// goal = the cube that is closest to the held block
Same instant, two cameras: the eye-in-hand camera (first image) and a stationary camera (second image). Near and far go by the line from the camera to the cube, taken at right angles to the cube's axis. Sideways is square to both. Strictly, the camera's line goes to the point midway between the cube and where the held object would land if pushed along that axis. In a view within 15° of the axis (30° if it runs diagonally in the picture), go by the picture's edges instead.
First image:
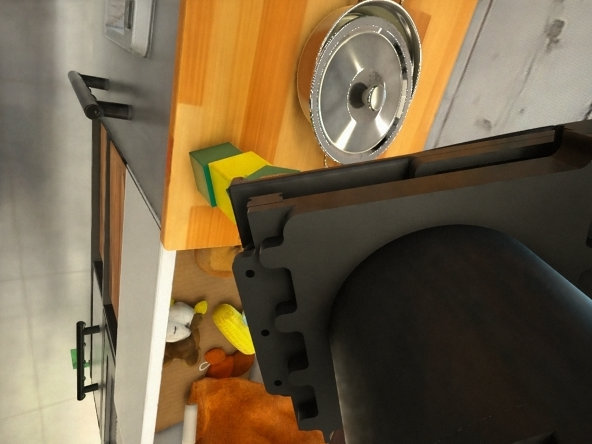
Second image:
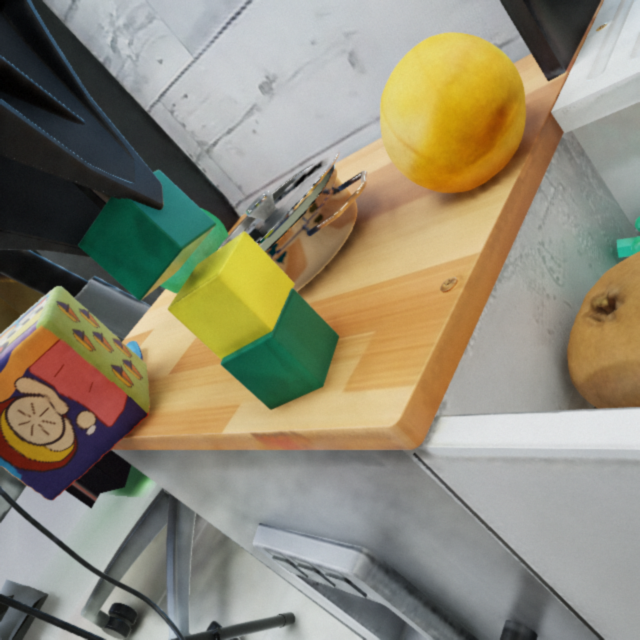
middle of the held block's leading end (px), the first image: (255, 199)
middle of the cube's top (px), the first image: (254, 195)
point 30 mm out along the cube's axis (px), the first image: (280, 218)
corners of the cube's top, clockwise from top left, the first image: (227, 180), (274, 165), (278, 209), (235, 225)
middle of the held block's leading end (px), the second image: (179, 262)
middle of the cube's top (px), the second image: (205, 269)
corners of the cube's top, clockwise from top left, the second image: (196, 263), (244, 229), (216, 275), (165, 310)
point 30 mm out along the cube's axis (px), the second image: (145, 210)
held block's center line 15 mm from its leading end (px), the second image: (148, 233)
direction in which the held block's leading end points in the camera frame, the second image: [0.72, 0.68, 0.12]
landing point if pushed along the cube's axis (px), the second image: (196, 278)
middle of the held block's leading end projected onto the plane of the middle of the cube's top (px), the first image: (248, 193)

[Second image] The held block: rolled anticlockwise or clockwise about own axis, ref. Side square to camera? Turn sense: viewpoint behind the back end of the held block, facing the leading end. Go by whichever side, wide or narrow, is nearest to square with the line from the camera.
clockwise

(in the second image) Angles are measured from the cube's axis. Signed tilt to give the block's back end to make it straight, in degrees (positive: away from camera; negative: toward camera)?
-15°

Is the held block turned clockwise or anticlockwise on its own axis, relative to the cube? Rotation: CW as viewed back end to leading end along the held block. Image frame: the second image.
anticlockwise

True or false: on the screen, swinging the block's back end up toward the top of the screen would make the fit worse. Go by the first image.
True

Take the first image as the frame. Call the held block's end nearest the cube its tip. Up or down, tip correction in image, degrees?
Up 15°
